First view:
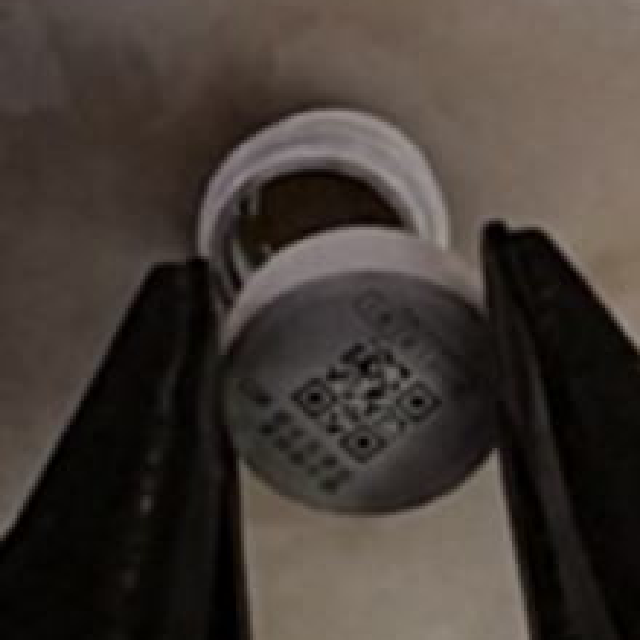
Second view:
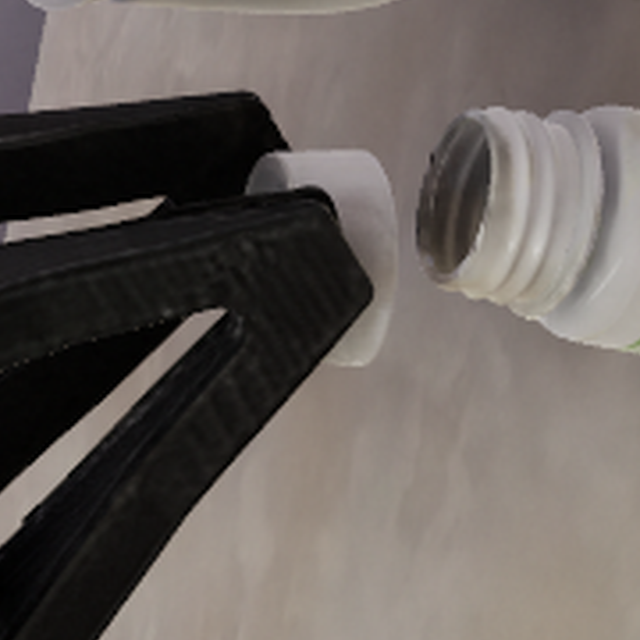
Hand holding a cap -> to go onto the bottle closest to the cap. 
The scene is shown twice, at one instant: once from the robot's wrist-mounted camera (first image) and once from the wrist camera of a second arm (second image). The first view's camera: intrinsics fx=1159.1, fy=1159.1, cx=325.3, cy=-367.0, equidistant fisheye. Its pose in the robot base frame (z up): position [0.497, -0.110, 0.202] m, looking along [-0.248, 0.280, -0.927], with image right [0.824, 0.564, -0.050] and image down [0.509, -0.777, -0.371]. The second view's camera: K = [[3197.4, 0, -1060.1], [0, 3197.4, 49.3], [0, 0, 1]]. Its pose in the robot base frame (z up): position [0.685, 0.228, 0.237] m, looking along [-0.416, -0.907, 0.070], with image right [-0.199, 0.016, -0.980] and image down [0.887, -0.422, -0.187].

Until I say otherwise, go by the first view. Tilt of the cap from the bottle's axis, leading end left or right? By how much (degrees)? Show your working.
Leading end at (363, 352)
10 mm back along its center line: (366, 394)
If it were straight, that would be at (361, 377)
The difference has a component of 4.5 px right
At about 11.68 px/mm, that's 4.5 / 11.68 = 0.4 mm
Its tail end leans asin(0.4 / 10) = 2° that way, so its leading end points left
Answer: 2 degrees left
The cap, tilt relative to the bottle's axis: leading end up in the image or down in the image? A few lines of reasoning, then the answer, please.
Leading end at (363, 352)
10 mm back along its center line: (366, 394)
If it were straight, that would be at (361, 377)
The difference has a component of 16.8 px down in the image
At about 10.49 px/mm, that's 16.8 / 10.49 = 1.6 mm
Its tail end leans asin(1.6 / 10) = 9° that way, so its leading end points up in the image
Answer: Up
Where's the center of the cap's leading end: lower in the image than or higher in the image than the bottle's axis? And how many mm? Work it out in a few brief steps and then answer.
Leading end at (363, 352), bottle at (315, 260)
Gap along the axis ≈ 9.4 mm
Pushed straight on, it lands at (365, 331)
Its miss has a component of 71.3 px down in the image
Scale that way ≈ 9.15 px/mm
Offset = 71.3 / 9.15 = 7.8 mm
Answer: 7.8 mm lower
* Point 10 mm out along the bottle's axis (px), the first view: (308, 276)
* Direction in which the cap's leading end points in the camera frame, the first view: [0.01, 0.22, 0.98]
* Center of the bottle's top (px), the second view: (453, 197)
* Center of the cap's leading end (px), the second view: (362, 258)
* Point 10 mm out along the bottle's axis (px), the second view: (370, 182)
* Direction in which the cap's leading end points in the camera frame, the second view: [0.99, 0.03, -0.12]
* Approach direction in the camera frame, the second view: [0.98, 0.19, -0.07]
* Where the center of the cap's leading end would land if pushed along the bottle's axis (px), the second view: (440, 273)
